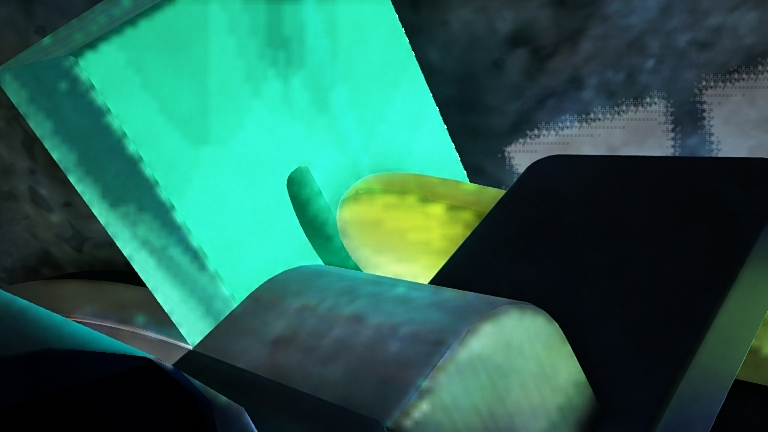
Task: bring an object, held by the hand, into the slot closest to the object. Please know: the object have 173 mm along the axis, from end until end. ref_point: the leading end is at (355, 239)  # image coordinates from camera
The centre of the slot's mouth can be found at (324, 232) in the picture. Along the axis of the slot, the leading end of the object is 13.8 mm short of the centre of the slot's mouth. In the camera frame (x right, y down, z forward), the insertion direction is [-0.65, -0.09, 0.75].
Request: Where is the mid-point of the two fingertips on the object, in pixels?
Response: (693, 293)

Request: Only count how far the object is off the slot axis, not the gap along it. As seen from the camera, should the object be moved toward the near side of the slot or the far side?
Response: far

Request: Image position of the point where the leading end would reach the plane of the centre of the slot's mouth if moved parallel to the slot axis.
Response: (299, 229)

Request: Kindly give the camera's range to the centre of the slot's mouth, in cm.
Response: 11.8 cm

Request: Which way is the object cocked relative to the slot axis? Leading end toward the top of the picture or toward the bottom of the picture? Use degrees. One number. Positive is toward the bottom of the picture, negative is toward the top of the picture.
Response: 1.0

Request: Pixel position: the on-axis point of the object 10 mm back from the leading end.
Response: (400, 246)

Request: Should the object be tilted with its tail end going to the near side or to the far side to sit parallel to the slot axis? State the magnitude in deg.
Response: far side, 2.4°

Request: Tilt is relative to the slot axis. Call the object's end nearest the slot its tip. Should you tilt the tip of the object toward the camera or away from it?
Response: toward

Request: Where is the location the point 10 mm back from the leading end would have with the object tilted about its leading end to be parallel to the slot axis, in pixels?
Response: (402, 247)

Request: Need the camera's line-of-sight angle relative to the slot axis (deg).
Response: 36.7°

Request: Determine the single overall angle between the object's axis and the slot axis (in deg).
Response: 2.6°
